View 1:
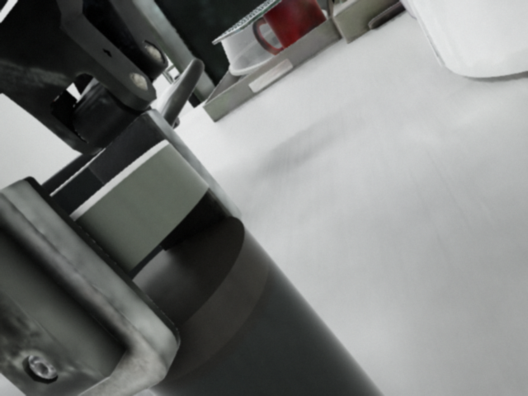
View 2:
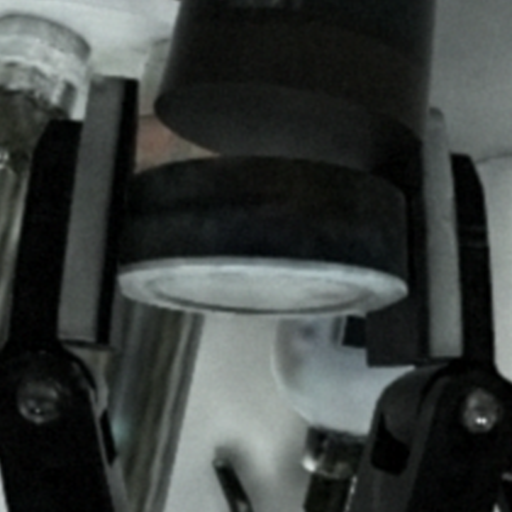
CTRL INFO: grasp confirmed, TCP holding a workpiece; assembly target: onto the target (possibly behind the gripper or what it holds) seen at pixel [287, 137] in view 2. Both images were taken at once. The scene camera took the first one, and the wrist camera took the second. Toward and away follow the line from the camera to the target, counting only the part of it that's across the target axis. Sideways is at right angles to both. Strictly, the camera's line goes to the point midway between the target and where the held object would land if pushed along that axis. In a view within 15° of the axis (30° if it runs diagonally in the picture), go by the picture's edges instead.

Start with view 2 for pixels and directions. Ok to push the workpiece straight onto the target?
Not yet. Tilt the workpiece's tail end 8 degrees to the left and 6 degrees further from the camera, pivoting on its leading end. Move the workpiece 2 mm to the right. Then guide it straight on.
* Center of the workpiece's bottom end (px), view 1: [137, 249]
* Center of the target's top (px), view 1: [172, 278]
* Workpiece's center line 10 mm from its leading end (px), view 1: [102, 214]
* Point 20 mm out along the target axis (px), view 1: [108, 214]
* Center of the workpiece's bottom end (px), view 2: [261, 207]
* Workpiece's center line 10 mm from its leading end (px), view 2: [258, 276]
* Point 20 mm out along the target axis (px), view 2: [261, 272]
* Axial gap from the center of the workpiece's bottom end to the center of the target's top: 11 mm
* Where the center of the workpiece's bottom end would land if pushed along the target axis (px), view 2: [275, 136]
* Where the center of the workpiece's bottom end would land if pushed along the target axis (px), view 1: [170, 283]
